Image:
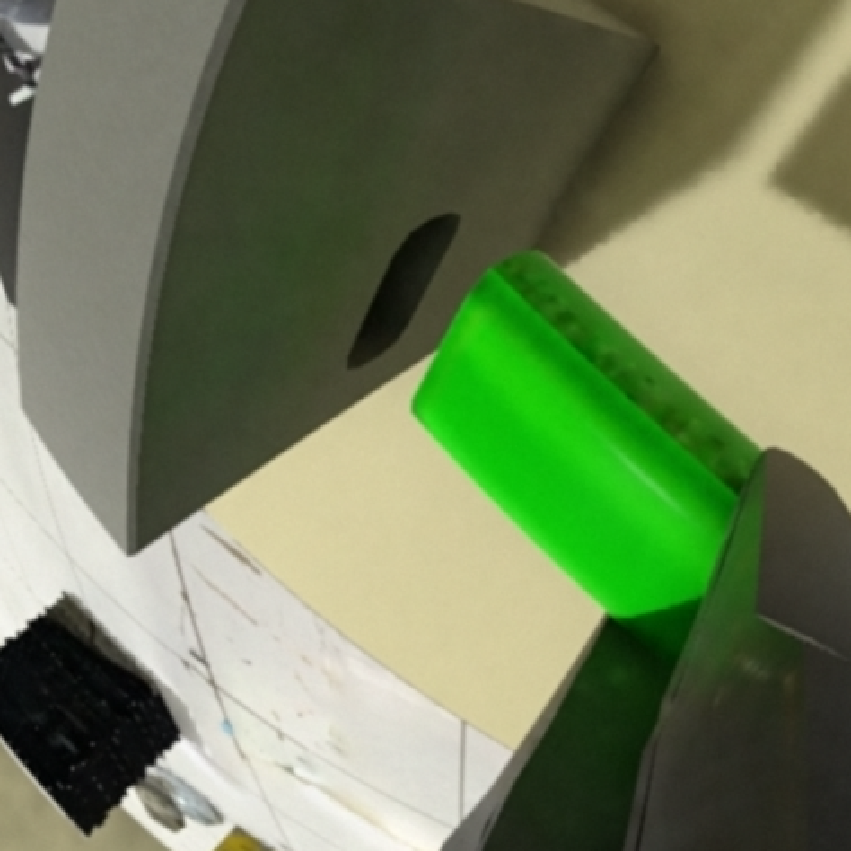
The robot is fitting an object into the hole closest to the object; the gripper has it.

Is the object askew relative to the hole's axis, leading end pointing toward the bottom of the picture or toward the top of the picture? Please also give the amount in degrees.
Up, 6°
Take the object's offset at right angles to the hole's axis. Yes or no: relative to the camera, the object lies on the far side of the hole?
No
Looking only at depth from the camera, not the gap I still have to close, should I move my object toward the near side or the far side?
Toward the far side.
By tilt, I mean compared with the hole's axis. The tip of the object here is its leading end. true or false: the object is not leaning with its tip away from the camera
false
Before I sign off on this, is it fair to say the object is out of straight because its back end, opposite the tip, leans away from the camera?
No
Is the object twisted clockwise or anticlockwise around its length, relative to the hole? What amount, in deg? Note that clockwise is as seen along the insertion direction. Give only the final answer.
Anticlockwise, 1°
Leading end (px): (475, 335)
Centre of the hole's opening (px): (401, 293)
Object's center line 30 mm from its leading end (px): (686, 535)
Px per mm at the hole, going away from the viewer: 2.5
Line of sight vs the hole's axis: 71°
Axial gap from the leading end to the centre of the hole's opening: 14 mm
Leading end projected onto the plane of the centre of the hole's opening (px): (381, 255)
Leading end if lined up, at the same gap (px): (483, 362)
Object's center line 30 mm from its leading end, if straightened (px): (701, 507)
